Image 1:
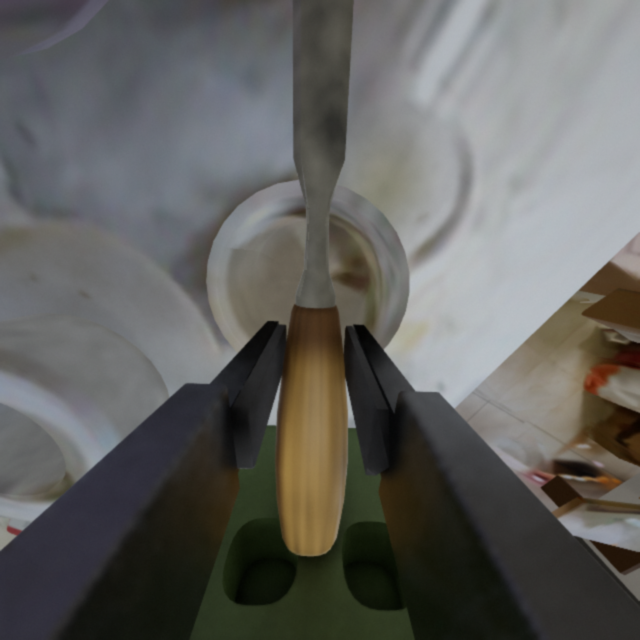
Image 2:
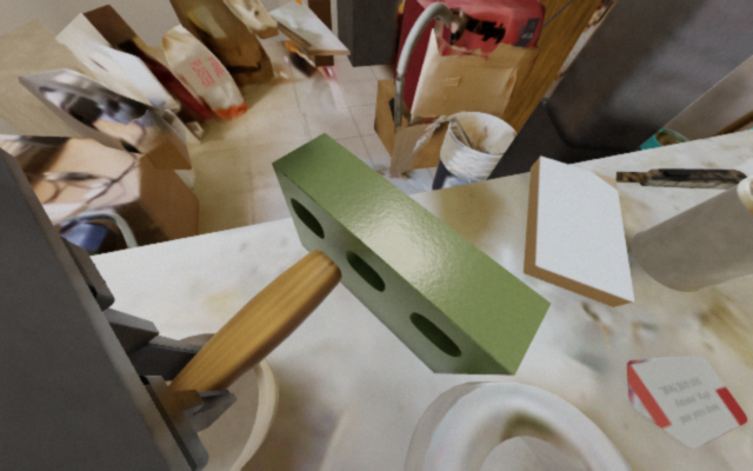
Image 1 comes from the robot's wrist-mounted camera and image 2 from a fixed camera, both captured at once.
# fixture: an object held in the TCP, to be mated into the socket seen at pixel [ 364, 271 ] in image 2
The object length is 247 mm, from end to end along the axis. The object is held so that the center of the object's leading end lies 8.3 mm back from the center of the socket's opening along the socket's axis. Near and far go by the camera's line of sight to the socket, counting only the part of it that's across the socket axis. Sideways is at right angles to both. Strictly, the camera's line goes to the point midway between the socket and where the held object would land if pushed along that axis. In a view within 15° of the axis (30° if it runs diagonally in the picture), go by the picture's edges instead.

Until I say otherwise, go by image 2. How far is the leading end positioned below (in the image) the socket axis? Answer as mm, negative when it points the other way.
-18.1
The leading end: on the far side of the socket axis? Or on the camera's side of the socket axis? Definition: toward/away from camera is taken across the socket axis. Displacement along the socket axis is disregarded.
far side
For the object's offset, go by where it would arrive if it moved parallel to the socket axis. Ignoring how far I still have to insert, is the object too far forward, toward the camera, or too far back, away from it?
It's too far back.
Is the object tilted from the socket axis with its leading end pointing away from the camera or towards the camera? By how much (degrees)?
4° towards
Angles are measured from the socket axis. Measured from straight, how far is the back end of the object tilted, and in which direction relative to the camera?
4°, away from the camera
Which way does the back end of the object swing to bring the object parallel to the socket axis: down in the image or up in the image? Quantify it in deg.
1° up
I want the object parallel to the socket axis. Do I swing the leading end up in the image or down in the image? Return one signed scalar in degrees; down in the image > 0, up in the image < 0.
1
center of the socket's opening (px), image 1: (262, 555)
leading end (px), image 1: (309, 529)
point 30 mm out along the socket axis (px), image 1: (258, 512)
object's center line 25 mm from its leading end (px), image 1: (310, 487)
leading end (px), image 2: (331, 261)
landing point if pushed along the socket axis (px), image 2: (340, 253)
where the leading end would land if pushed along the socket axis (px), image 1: (309, 540)
